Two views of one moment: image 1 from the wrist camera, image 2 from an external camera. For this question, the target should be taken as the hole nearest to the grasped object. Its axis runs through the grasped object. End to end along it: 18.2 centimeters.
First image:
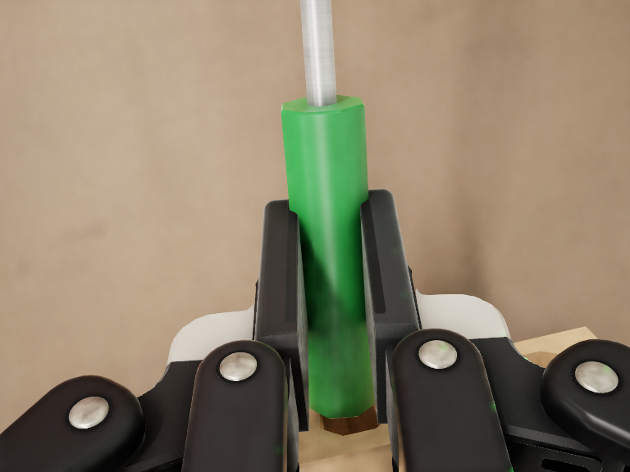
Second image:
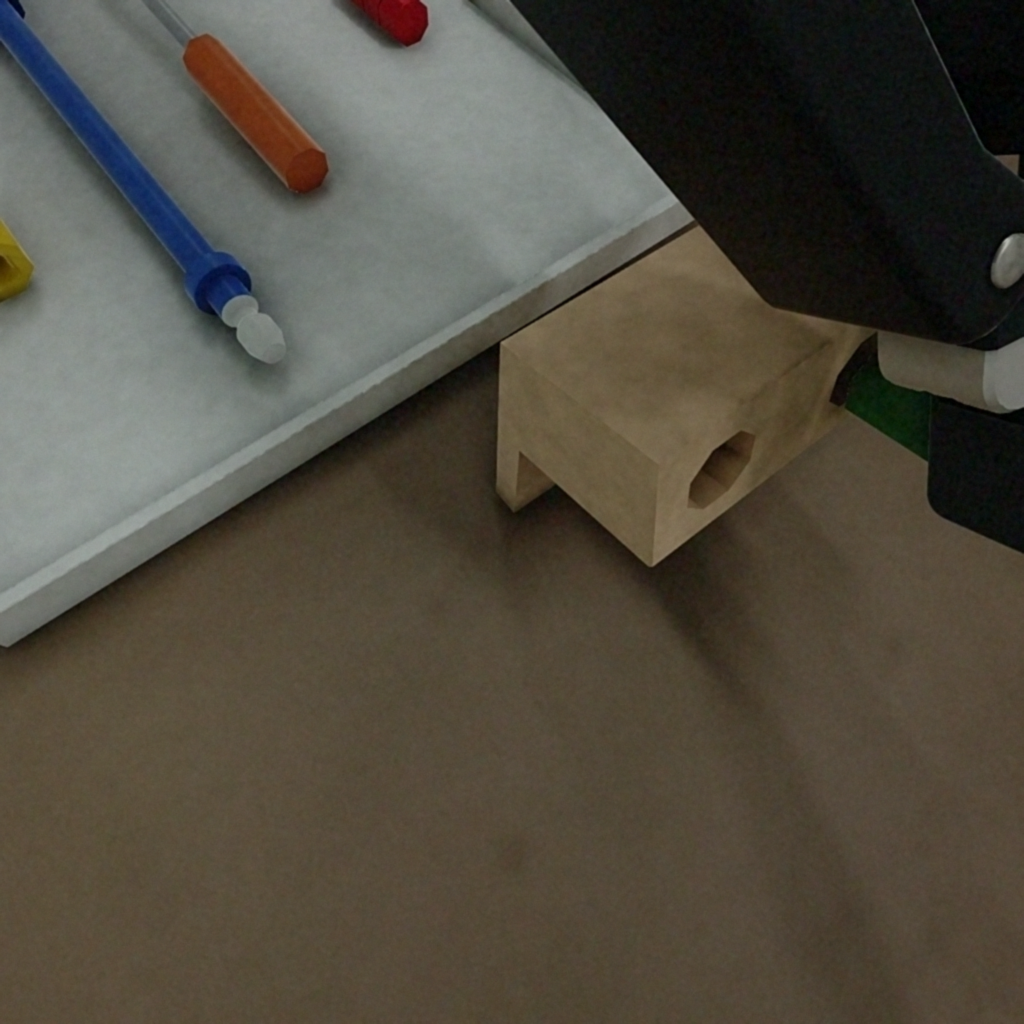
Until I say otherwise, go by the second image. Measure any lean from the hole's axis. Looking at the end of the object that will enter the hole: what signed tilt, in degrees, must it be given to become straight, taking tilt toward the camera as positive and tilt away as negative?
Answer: 12°
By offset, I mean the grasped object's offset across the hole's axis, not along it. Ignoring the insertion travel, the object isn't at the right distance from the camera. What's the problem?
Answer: It's too far from the camera.
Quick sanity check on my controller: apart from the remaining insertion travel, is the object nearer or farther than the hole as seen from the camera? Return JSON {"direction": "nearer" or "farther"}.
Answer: {"direction": "farther"}
